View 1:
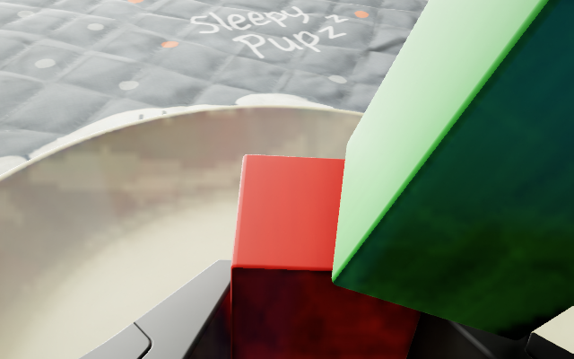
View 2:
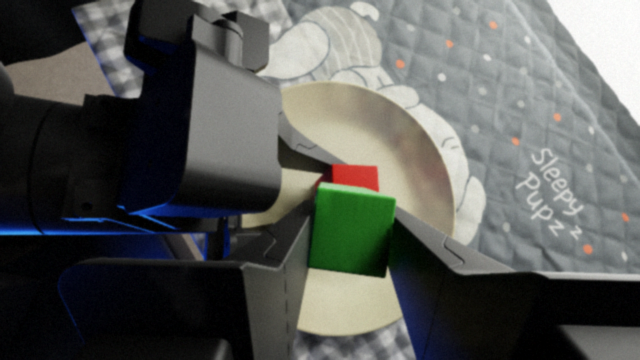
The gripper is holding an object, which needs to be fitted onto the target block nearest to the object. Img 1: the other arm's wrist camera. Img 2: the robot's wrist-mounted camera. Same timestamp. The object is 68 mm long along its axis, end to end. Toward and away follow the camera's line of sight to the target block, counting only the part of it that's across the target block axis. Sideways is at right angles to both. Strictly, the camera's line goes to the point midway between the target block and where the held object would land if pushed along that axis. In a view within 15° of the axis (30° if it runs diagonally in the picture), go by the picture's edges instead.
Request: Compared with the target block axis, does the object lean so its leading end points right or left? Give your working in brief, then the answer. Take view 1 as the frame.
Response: Leading end at (423, 234)
30 mm back along its center line: (554, 90)
If it were straight, that would be at (480, 50)
The difference has a component of 76.7 px right
At about 9.11 px/mm, that's 76.7 / 9.11 = 8.4 mm
Its back end leans asin(8.4 / 30) = 16° that way, so its leading end points left
Answer: left
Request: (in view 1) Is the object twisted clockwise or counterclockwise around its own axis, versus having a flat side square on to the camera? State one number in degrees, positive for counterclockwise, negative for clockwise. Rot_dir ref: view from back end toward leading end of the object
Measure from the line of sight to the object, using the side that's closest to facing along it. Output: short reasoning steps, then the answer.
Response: Across its leading end, its midline runs from (338, 206) to (506, 261)
Square to the camera, that would run from (354, 174) to (499, 299)
So it's rolled about 32° counterclockwise
Answer: 32
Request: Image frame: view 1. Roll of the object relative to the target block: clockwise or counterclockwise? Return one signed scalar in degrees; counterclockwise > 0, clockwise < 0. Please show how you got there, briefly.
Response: Across its leading end, its midline runs from (338, 206) to (506, 261)
Matched to the target block, that would run from (337, 215) to (504, 251)
So it's rolled about 7° clockwise
Answer: -7
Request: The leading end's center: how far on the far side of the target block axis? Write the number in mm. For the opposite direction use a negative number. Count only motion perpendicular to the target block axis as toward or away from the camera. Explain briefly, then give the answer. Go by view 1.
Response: View 1: leading end at (423, 234), target block at (327, 205)
View 2: leading end at (339, 208), target block at (356, 188)
Let g be the gap along the axis, d the offset away from view 1's camera, and s the offset to the right in view 1
s ≈ 16.4 mm
In view 1 it looks -2.2 mm out along the axis: 0.77 g + 0.63 d - 0.07 s = -2.2
In view 2 it looks 5.5 mm across the axis (down is positive): 0.69 d + 0.72 s = 5.5
Solving: g = 6.1 mm, d = -9.1 mm
Answer: -9.1
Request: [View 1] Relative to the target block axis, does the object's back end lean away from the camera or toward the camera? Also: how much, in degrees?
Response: toward, 9°
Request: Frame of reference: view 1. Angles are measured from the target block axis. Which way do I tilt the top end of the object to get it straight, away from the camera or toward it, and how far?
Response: Away from the camera, 9 degrees
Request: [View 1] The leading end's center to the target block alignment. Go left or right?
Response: left
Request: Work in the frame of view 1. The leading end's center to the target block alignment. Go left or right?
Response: left
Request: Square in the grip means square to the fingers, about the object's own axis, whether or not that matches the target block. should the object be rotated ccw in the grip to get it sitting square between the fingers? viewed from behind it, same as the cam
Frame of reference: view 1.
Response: yes
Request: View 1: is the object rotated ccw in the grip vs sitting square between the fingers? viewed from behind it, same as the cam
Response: no
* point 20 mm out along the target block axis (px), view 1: (341, 107)
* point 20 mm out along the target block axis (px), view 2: (368, 182)
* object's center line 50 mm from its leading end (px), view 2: (347, 223)
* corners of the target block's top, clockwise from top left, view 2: (331, 163), (378, 165), (381, 213), (332, 213)
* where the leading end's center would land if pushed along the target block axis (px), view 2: (337, 209)
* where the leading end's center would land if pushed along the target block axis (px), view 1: (415, 262)
